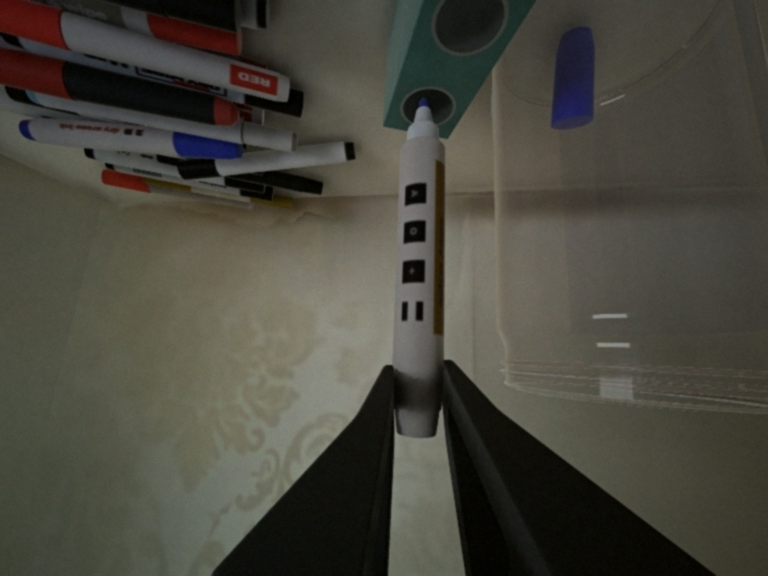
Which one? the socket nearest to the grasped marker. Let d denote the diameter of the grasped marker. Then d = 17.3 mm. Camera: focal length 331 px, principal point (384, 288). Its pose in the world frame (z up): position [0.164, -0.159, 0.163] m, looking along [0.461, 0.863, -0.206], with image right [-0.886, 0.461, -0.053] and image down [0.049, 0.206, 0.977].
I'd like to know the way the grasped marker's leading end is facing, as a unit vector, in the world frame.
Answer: [0.01, 0.00, -1.00]
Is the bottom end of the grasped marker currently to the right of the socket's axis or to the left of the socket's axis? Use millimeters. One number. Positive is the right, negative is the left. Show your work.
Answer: Leading end at (423, 98), socket at (427, 108)
Gap along the axis ≈ 5.6 mm
Pushed straight in, it lands at (424, 86)
Its miss has a component of 4.1 px to the left
Scale that way ≈ 2.39 px/mm
Offset = 4.1 / 2.39 = 1.7 mm
So: -1.7
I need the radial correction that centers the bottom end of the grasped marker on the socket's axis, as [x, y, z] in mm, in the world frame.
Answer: [2.9, 11.9, 0.0]
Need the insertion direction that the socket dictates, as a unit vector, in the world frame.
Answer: [0.00, 0.00, -1.00]
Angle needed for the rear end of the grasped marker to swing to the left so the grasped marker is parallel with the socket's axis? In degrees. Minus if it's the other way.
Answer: 0
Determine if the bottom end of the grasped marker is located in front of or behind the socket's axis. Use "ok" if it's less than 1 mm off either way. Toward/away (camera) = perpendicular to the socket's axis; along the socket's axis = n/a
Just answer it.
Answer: In front
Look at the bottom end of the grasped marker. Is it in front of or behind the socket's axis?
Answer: In front
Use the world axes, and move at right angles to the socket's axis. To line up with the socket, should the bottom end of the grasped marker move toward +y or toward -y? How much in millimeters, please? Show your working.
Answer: Move to the right ≈ 1.7 mm, along [-0.93, 0.37, 0.00]
Move away from the viewer ≈ 12.1 mm, along [0.37, 0.93, 0.00]
y: 1.7 × 0.37 + 12.1 × 0.93 = 11.9 mm
So: 11.9 mm +y
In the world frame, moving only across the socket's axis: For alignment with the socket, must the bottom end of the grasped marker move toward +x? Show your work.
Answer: Move to the right ≈ 1.7 mm, along [-0.93, 0.37, 0.00]
Move away from the viewer ≈ 12.1 mm, along [0.37, 0.93, 0.00]
x: 1.7 × -0.93 + 12.1 × 0.37 = 2.9 mm
So: Yes
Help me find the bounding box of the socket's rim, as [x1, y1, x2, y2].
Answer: [403, 89, 452, 125]
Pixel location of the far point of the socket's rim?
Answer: (427, 125)
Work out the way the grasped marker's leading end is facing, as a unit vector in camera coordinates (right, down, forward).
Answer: [0.04, -0.98, 0.21]
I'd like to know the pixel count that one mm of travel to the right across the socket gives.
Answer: 2.3
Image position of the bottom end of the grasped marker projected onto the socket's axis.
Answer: (427, 119)
